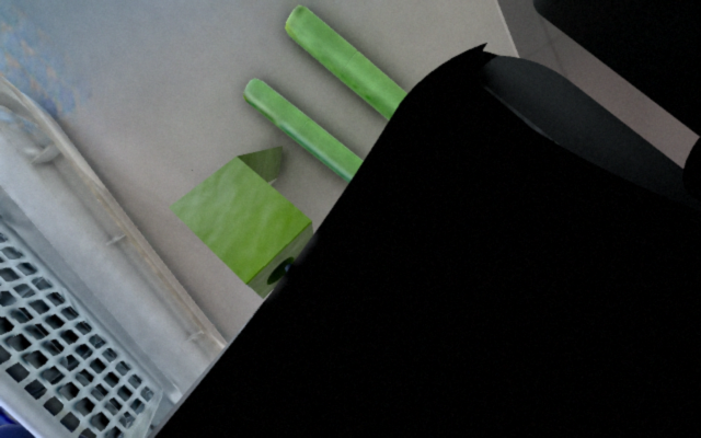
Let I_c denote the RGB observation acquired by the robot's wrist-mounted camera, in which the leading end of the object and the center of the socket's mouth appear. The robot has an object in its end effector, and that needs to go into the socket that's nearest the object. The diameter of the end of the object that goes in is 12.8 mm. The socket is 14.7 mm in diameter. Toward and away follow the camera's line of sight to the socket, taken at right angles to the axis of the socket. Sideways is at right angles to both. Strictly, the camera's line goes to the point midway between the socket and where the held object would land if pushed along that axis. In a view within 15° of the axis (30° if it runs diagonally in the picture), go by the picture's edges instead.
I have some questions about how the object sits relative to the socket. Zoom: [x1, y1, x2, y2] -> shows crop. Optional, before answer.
[220, 220, 330, 330]
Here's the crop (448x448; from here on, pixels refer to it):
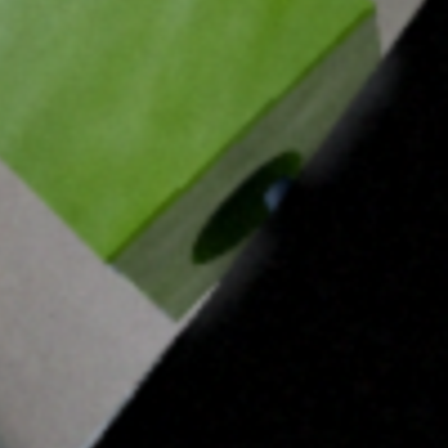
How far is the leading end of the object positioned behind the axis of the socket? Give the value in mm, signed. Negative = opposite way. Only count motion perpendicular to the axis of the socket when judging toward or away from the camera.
-8
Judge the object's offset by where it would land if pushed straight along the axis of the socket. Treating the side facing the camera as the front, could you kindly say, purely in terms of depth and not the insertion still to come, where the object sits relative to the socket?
In front of it
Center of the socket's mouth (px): [248, 207]
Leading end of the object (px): [277, 187]
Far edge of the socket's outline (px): [263, 220]
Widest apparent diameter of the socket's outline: 154 px
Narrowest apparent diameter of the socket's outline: 43 px
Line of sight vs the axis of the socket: 73 degrees
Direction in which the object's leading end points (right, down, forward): [-0.76, -0.61, 0.23]
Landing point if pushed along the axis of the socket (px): [254, 166]
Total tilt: 1 degree
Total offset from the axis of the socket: 8 mm
